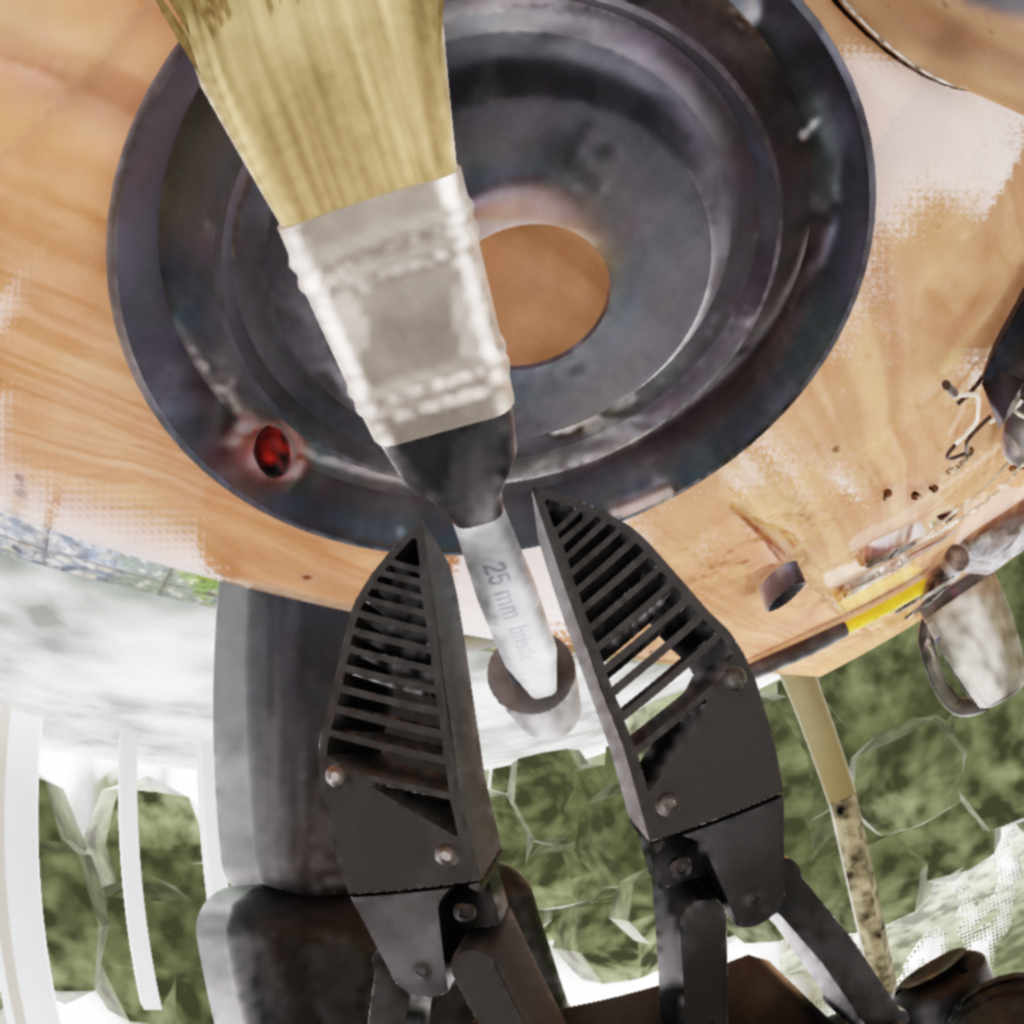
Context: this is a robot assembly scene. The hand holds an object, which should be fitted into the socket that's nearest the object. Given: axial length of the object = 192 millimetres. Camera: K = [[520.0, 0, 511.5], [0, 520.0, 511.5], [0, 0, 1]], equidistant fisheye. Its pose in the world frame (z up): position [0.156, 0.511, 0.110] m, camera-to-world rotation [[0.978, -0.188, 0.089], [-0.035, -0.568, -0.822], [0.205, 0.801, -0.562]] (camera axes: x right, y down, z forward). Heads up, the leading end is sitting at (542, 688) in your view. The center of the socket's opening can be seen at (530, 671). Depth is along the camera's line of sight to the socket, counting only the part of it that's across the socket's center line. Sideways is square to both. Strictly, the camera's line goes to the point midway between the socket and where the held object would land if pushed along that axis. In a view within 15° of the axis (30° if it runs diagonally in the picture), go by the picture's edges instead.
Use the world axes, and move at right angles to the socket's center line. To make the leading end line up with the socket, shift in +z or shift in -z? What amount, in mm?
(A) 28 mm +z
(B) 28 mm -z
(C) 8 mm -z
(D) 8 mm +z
C
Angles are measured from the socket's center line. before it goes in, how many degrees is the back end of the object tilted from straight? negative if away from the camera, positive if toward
-6°
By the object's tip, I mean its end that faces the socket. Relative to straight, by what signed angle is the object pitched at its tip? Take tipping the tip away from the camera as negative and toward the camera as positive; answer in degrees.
+6°
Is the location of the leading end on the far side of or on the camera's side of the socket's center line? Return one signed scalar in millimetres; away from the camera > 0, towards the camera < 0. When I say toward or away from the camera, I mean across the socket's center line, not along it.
-8
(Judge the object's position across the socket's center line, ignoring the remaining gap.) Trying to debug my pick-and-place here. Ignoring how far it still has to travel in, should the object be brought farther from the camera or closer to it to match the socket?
Farther
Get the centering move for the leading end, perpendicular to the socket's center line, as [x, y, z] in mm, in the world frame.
[-2.7, -0.3, -8.0]
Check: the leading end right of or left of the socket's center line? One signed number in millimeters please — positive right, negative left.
+1
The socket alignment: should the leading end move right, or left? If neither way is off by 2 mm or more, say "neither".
neither
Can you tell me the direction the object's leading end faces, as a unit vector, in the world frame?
[0.12, -0.99, 0.10]
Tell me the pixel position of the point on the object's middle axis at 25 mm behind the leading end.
(532, 660)
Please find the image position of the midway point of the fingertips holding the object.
(487, 536)
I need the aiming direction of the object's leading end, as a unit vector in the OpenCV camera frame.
[0.17, 0.62, 0.76]
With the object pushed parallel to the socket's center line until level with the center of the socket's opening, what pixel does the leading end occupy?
(543, 691)
